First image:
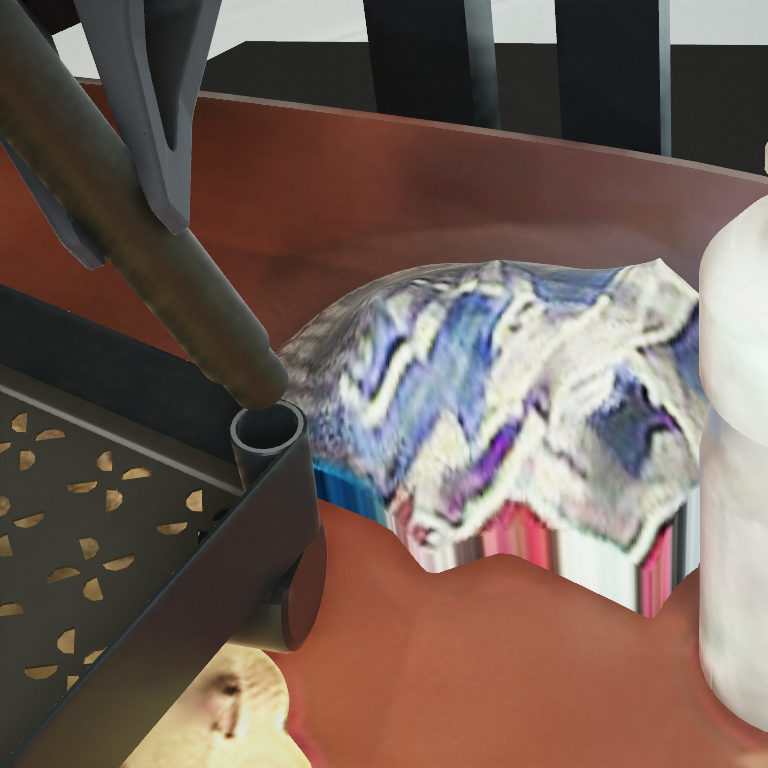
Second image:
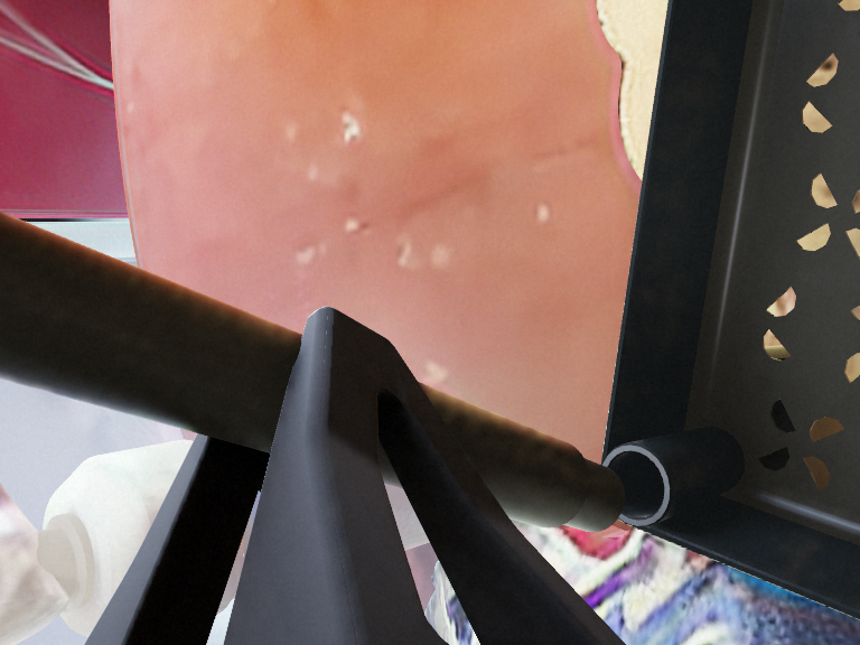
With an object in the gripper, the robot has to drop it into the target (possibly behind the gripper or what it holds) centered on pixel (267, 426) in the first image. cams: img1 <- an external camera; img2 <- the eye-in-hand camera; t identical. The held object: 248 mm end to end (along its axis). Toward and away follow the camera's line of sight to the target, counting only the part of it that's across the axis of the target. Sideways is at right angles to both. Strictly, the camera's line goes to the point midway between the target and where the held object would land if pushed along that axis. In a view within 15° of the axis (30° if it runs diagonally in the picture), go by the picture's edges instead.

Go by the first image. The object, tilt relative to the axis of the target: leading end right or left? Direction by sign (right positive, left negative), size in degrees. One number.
14.7

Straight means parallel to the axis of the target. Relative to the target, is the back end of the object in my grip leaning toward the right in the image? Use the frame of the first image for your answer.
No

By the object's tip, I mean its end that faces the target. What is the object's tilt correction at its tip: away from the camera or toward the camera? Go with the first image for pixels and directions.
The tip needs 15.7° toward the camera.

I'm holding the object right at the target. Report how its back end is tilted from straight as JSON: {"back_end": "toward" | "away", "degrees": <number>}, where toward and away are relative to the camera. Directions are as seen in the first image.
{"back_end": "toward", "degrees": 15.7}
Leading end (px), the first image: (261, 384)
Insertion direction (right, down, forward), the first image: [0.10, 0.71, 0.70]
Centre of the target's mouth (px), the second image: (634, 485)
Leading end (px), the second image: (595, 498)
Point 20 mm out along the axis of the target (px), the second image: (578, 503)
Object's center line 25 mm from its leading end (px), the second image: (529, 476)
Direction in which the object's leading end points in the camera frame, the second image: [0.61, 0.30, 0.73]
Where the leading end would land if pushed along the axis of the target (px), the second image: (632, 486)
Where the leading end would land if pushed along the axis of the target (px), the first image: (269, 425)
